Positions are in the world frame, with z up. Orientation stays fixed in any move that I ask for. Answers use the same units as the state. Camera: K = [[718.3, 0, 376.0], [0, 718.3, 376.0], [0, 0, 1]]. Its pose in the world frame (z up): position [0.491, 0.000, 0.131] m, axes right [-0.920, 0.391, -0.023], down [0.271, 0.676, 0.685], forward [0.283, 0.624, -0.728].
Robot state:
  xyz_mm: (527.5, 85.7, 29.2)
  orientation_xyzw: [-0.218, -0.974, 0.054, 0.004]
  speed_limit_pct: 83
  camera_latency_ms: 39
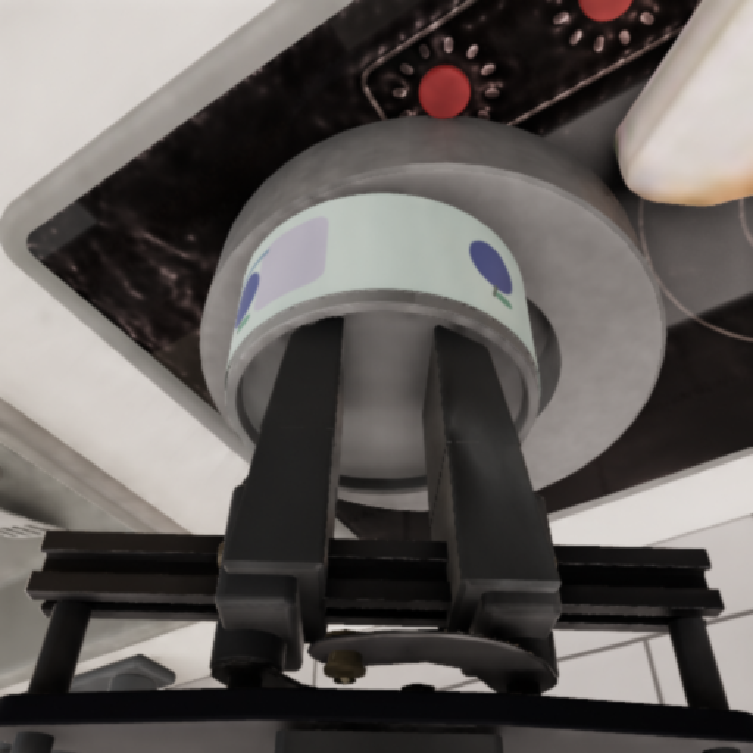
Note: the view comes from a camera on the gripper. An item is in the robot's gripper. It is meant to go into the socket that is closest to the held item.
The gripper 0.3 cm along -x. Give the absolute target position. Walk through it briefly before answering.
Now at (527.5, 85.7, 29.2)
Move by (-3.0, 0.0, 0.0)
x: 527.5 - 3.0 = 524.5
y: 85.7 + 0.0 = 85.7
z: 29.2 + 0.0 = 29.2
=> (524.5, 85.7, 29.2)
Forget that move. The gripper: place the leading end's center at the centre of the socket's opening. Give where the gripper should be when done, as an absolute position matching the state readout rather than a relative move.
(526.3, 113.8, 24.0)
